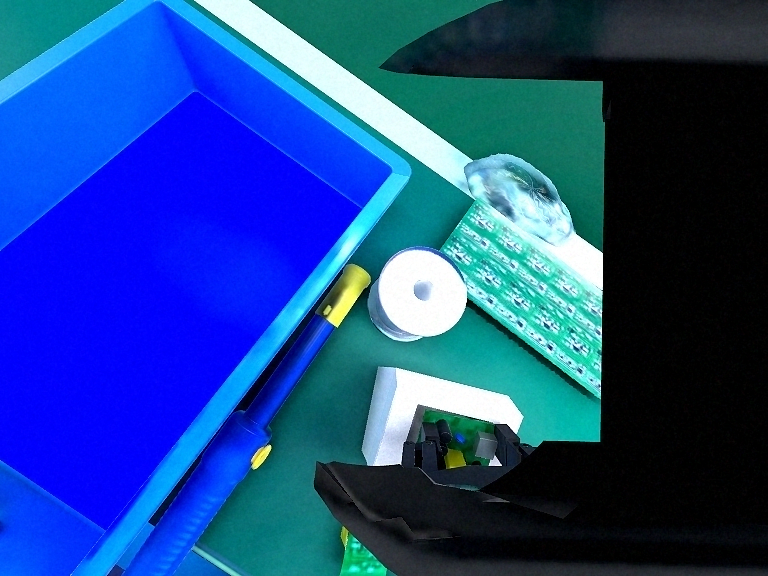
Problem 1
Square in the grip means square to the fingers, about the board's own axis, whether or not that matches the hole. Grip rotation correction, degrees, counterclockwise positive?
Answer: +11°
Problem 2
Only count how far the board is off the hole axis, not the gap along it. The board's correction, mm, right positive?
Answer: -4.6 mm
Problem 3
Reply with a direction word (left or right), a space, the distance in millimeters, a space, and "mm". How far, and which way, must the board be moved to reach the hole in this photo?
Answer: left 4.6 mm
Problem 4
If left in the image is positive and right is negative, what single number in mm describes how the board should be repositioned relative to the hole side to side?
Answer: +4.6 mm
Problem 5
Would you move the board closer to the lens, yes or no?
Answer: Yes
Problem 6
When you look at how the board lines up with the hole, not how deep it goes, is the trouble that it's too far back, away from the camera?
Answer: Yes
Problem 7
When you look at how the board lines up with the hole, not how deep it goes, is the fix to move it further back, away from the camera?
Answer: No
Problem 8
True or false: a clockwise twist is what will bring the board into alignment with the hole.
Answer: True
